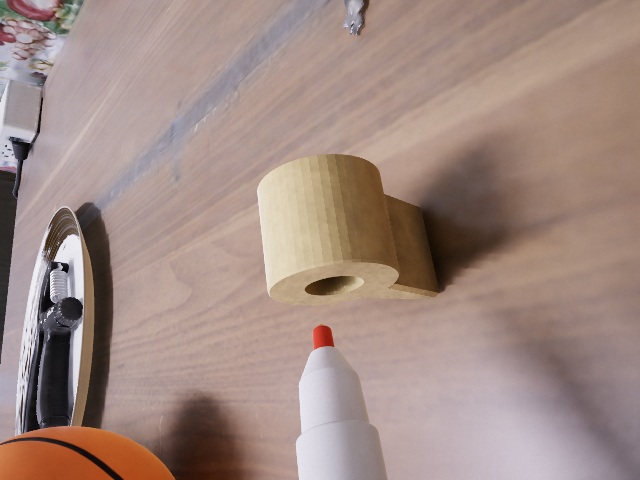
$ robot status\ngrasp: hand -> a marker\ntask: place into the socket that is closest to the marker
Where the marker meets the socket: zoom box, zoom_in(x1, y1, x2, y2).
zoom_in(190, 200, 470, 480)
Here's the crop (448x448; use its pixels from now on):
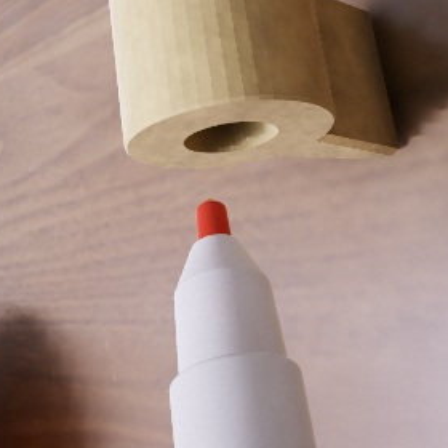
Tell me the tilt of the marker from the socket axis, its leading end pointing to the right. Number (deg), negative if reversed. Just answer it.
-0.7
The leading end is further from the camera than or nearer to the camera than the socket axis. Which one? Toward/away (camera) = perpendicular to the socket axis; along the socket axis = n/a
Nearer
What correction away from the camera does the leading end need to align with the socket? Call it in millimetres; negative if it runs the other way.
3.7
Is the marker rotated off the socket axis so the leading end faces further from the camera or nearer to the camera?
Further
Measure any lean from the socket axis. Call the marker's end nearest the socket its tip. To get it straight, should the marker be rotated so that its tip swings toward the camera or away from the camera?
Toward the camera
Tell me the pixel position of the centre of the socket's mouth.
[230, 137]
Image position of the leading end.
[209, 198]
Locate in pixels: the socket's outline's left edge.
[183, 144]
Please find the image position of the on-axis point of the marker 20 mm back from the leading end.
[227, 327]
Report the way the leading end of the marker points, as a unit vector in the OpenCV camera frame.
[-0.12, -0.73, 0.67]
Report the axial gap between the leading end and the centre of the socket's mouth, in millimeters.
9.6
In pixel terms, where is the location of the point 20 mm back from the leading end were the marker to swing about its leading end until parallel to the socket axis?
[229, 342]
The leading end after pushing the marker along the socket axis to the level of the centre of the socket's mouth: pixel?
[200, 134]
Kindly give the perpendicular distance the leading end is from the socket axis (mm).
5.8
